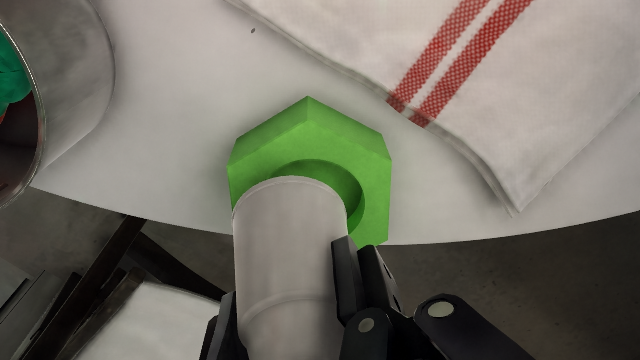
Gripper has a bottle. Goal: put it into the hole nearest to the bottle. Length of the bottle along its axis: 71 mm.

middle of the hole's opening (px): [310, 205]
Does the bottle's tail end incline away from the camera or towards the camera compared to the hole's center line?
away
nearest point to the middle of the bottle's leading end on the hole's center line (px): [310, 227]
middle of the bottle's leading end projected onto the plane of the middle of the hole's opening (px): [291, 198]
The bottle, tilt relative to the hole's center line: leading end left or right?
left
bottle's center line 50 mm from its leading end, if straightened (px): [283, 307]
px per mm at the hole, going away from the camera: 2.0
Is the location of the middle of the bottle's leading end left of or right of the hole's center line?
left
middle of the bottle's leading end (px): [289, 220]
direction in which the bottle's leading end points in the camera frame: [-0.10, -0.56, 0.82]
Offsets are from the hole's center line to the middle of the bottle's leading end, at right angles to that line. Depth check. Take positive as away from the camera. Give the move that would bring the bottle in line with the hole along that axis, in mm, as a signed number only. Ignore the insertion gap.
+3
